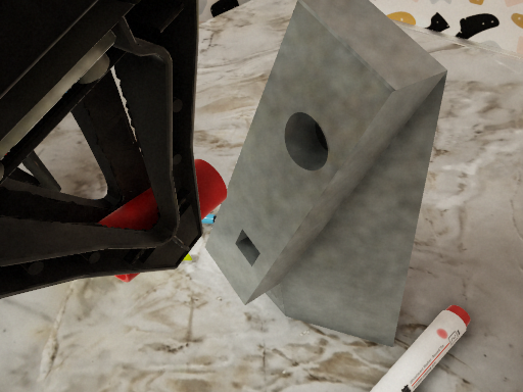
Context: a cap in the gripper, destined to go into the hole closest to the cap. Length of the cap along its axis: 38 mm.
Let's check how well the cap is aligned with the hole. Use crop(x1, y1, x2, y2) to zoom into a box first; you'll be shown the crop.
crop(100, 20, 370, 290)
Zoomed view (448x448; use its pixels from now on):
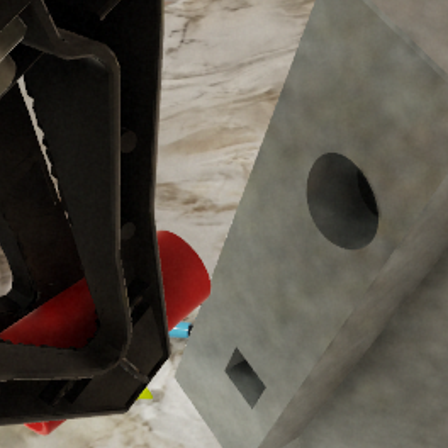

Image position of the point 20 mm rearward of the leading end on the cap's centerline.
(97, 329)

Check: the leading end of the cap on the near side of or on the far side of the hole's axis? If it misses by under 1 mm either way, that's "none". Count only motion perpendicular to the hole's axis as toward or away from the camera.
Far side

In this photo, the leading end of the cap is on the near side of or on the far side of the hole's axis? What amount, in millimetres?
Far side, 3.5 mm

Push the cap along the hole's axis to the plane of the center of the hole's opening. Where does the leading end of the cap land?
(329, 204)

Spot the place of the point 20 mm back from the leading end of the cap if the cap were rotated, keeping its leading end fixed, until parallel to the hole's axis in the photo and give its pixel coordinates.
(82, 306)

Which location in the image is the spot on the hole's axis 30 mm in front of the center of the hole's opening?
(226, 251)

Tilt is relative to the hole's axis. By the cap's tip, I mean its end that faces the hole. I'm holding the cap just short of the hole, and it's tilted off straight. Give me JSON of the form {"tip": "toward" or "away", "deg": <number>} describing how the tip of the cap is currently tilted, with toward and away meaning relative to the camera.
{"tip": "away", "deg": 3}

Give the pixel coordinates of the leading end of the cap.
(180, 266)

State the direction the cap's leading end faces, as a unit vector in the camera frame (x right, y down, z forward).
[0.64, -0.55, 0.54]

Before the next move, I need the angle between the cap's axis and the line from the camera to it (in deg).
61°

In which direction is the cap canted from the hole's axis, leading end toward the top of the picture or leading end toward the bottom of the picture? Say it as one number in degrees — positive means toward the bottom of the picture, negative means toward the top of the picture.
-13

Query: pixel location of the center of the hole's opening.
(340, 203)
